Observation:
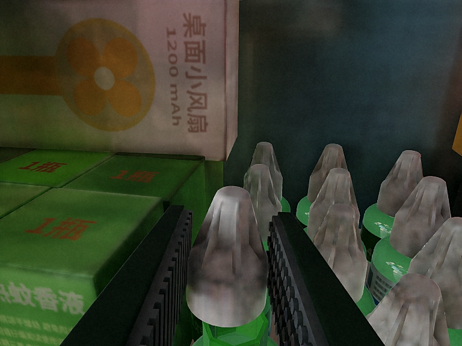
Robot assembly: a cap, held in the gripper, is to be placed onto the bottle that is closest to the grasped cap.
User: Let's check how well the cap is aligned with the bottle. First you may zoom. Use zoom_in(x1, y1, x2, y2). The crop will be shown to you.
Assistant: zoom_in(120, 126, 340, 346)
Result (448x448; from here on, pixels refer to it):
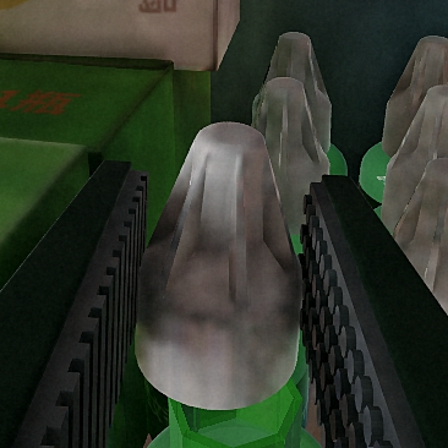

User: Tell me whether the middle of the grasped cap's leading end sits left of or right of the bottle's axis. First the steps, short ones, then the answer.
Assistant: Bottom at (216, 345), bottle at (235, 396)
Gap along the axis ≈ 4.6 mm
Pushed straight on, it lands at (216, 366)
Its miss has a component of 18.5 px left
Scale that way ≈ 6.05 px/mm
Offset = 18.5 / 6.05 = 3.1 mm
=> Left

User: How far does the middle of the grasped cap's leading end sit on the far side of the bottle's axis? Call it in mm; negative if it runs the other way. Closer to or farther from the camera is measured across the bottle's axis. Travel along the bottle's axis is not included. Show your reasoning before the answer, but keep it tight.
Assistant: Bottom at (216, 345), bottle at (235, 396)
Gap along the axis ≈ 4.6 mm
Pushed straight on, it lands at (216, 366)
Its miss has a component of 30.4 px away from the camera
Scale that way ≈ 4.76 px/mm
Offset = 30.4 / 4.76 = 6.4 mm
=> 6.4
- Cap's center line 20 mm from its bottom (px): (223, 244)
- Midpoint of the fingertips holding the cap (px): (222, 242)
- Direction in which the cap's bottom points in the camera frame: [-0.06, 0.93, 0.37]
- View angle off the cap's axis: 47 degrees
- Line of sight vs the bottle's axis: 43 degrees
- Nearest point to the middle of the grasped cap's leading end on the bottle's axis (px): (235, 374)
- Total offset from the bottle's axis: 7.1 mm
